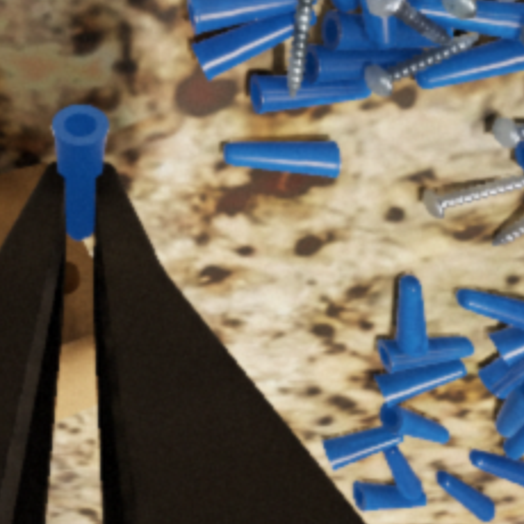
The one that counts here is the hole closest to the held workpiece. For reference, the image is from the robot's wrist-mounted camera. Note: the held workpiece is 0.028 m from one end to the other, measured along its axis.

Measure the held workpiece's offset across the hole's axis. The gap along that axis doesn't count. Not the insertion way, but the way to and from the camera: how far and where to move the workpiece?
6.8 mm farther from the camera
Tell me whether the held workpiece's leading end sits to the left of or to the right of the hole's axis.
Right
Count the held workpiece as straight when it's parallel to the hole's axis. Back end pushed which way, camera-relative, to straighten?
Away from the camera.
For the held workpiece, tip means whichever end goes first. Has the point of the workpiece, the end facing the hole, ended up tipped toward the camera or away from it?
Away from it
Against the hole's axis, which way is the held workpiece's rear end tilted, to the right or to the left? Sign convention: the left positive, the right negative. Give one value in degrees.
1
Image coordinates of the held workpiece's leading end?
(79, 231)
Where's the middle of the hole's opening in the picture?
(61, 277)
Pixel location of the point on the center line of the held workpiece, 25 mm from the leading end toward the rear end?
(80, 137)
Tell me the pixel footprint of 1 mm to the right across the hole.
4.6
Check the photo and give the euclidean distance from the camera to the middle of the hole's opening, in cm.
14.2 cm
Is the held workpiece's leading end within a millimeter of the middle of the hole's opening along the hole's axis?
No
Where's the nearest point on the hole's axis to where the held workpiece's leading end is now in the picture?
(61, 203)
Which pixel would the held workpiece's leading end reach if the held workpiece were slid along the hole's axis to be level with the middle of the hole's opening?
(77, 307)
